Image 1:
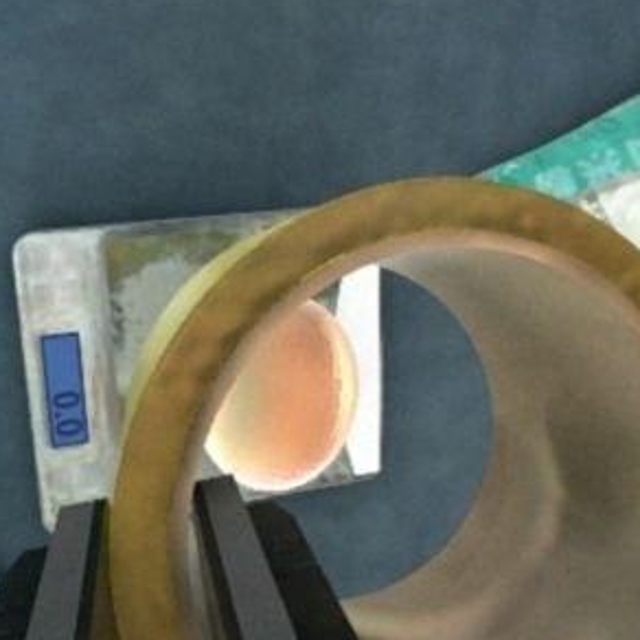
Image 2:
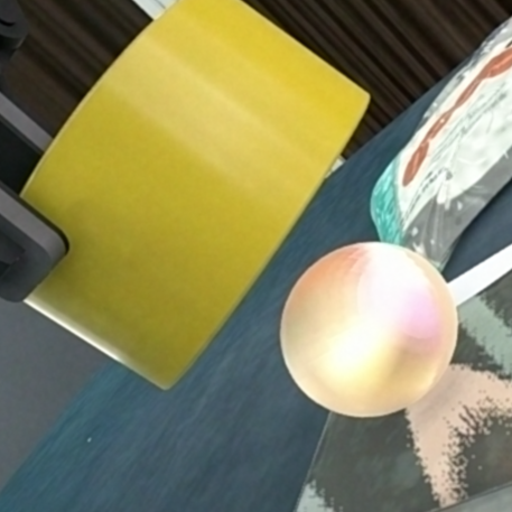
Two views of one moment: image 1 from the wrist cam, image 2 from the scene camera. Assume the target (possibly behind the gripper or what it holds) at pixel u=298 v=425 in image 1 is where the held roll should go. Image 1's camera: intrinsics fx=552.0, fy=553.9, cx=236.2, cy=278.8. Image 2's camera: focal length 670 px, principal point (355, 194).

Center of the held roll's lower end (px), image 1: (339, 430)
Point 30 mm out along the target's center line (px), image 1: (341, 483)
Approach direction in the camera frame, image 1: [-0.20, -0.15, 0.97]
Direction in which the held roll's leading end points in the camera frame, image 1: [-0.17, 0.01, 0.99]
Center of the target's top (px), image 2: (309, 274)
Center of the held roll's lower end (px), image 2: (269, 236)
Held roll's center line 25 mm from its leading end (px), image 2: (198, 188)
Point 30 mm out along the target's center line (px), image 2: (232, 204)
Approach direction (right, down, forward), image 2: [0.71, 0.67, 0.20]
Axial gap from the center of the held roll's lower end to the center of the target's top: 15 mm
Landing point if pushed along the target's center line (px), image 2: (306, 269)
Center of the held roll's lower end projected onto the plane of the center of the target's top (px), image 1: (318, 406)

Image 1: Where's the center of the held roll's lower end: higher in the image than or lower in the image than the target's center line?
Higher

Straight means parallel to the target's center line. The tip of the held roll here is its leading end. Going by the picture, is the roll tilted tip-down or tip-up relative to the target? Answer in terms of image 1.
tip-down

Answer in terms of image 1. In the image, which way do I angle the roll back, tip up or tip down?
Tip up

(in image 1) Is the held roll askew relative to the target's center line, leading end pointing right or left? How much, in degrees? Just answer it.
2 degrees right

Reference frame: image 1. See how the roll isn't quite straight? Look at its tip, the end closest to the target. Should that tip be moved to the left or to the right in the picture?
Left

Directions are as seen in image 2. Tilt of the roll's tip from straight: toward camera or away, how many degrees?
Toward, 5°
